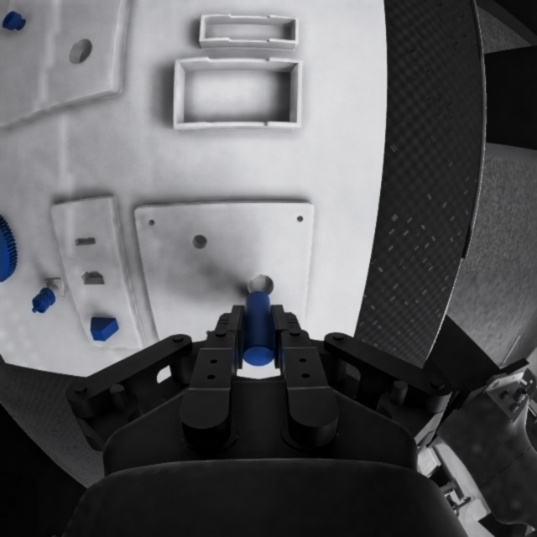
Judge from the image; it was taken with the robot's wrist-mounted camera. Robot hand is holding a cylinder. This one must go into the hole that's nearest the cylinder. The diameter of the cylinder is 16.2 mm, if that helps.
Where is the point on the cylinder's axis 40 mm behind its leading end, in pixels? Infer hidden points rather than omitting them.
(258, 344)
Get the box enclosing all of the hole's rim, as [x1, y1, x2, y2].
[247, 274, 273, 297]
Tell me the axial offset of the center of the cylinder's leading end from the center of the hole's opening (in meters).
0.0063 m
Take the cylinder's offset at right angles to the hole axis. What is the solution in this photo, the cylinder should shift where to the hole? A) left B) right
B
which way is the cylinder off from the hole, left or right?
left
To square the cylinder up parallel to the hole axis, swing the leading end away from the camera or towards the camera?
Away
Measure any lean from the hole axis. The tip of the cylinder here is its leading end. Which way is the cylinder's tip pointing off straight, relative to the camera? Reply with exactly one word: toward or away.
toward
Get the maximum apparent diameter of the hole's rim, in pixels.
26 px
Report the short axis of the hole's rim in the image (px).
23 px
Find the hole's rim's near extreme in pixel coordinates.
(258, 275)
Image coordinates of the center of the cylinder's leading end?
(257, 301)
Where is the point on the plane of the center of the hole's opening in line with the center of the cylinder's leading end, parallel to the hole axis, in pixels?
(256, 296)
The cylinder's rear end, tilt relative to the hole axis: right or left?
Left
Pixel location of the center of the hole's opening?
(260, 286)
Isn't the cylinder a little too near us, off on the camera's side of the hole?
No
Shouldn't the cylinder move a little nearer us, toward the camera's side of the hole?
Yes
